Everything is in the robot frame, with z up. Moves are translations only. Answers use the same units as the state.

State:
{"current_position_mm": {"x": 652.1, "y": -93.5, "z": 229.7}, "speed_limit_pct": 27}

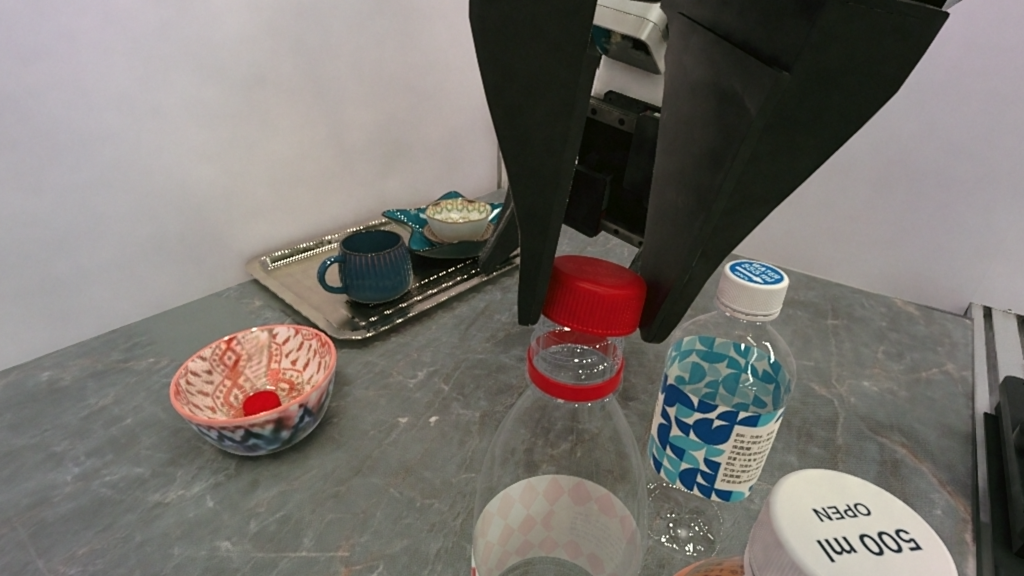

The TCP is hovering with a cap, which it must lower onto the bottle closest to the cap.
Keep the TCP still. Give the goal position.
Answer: {"x": 652.1, "y": -93.5, "z": 229.7}

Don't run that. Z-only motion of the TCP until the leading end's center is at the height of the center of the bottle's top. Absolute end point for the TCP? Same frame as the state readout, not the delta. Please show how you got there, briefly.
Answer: Now at {"x": 652.1, "y": -93.5, "z": 229.7}
Move by {"x": 0.0, "y": 0.0, "z": -4.1}
x: 652.1 + 0.0 = 652.1
y: -93.5 + 0.0 = -93.5
z: 229.7 - 4.1 = 225.6
=> {"x": 652.1, "y": -93.5, "z": 225.6}
